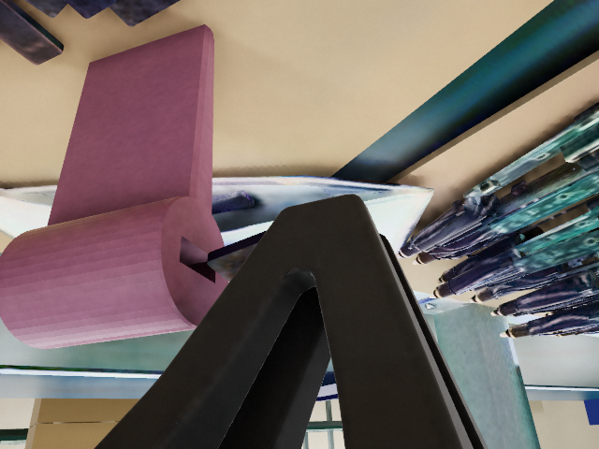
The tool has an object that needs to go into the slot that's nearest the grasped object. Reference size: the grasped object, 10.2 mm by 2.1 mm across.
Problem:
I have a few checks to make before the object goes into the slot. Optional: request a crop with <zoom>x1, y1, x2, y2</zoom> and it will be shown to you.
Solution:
<zoom>130, 200, 260, 330</zoom>
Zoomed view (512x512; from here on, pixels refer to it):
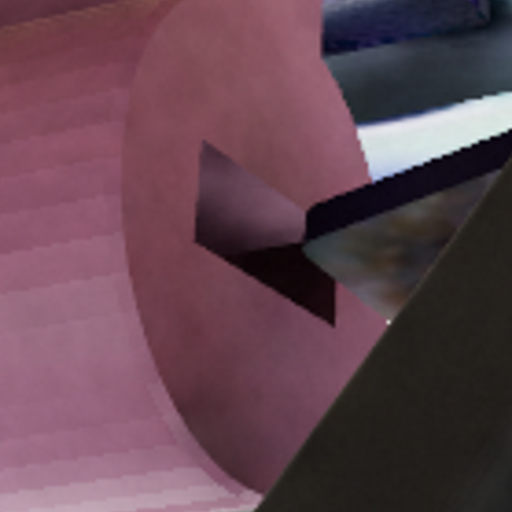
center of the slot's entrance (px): (272, 238)
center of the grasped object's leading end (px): (361, 280)
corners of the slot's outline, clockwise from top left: (201, 137), (338, 235), (335, 327), (193, 241)
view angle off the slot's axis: 61°
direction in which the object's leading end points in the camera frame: [-0.88, 0.33, 0.34]
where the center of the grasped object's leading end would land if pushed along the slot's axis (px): (304, 289)

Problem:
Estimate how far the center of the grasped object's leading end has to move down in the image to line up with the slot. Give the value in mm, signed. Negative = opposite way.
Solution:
-2.8

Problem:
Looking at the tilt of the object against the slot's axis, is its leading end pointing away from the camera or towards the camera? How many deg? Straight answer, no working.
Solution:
6° away

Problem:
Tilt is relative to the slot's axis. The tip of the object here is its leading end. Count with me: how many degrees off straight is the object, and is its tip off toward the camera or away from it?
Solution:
6 degrees, away from the camera.

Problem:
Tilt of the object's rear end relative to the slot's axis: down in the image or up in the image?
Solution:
up

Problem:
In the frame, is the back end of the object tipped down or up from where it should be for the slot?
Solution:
up

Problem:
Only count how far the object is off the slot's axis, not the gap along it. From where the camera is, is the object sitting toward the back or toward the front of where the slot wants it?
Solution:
back

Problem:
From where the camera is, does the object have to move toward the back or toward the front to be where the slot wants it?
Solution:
front

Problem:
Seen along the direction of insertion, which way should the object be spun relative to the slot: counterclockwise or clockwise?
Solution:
It should be spun counterclockwise.

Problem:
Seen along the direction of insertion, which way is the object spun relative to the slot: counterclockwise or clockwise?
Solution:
It's spun clockwise.
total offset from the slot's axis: 3.7 mm
